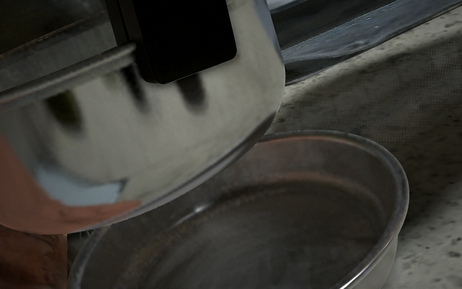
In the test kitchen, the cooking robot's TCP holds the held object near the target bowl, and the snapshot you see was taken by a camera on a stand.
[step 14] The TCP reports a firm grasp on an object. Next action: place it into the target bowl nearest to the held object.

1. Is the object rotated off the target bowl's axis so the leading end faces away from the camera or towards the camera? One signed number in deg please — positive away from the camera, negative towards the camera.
-1
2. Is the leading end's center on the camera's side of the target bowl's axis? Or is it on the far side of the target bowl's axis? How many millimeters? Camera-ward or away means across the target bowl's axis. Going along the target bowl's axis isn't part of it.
12.4 mm to the camera's side
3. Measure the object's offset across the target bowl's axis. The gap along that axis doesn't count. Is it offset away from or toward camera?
Toward
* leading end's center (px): (146,151)
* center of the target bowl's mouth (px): (228,213)
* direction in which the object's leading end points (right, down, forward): [0.34, 0.86, 0.37]
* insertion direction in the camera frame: [0.34, 0.86, 0.38]
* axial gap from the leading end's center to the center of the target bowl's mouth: 40.8 mm
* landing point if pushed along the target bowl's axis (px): (191,249)
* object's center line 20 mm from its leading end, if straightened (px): (121,97)
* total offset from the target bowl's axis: 21.7 mm
